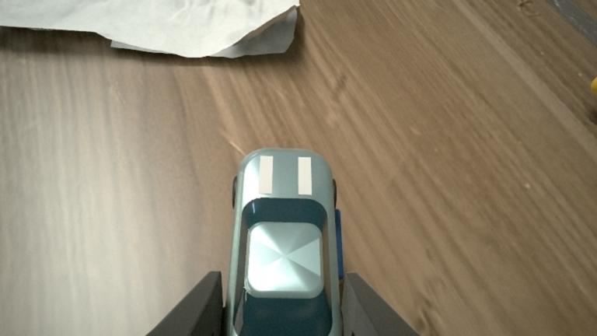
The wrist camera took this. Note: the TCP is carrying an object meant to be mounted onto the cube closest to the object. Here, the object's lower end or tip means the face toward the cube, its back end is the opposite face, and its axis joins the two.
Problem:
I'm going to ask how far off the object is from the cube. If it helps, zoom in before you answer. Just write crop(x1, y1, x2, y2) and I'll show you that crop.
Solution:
crop(100, 76, 360, 336)
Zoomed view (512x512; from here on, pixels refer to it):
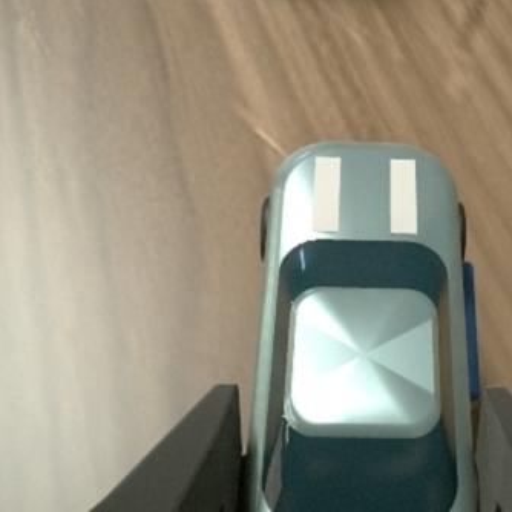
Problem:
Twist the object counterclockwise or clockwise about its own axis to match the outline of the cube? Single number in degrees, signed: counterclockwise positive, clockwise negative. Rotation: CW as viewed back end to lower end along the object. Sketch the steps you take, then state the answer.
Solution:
Across its lower end, its midline runs from x=254, y=366 to x=464, y=370
Matched to the cube, that would run from x=254, y=366 to x=464, y=370
So it's rolled about 0°
Final answer: 0
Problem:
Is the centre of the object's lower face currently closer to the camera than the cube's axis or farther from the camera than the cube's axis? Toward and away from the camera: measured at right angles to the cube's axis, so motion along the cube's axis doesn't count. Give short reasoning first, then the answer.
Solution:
Lower end at x=360, y=368, cube at x=403, y=319
Gap along the axis ≈ 3.5 mm
Pushed straight on, it lands at x=357, y=377
Its miss has a component of 70.0 px closer to the camera
Scale that way ≈ 5.7 px/mm
Offset = 70.0 / 5.7 = 12.3 mm
Final answer: Closer
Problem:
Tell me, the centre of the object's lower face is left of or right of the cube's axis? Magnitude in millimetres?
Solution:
Left, 3.9 mm
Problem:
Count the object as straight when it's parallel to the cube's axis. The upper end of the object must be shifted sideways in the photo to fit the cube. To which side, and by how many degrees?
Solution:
Right, 6°
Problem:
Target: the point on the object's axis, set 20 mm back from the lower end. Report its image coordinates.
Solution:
x=364, y=309
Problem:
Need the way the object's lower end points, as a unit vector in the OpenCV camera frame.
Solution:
[-0.06, 0.58, 0.82]
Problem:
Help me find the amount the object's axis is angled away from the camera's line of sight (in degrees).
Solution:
23 deg
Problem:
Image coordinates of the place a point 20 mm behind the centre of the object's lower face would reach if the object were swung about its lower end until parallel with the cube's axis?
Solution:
x=379, y=310
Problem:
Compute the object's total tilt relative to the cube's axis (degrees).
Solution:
6 deg
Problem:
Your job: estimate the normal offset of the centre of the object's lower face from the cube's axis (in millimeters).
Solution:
12.9 mm
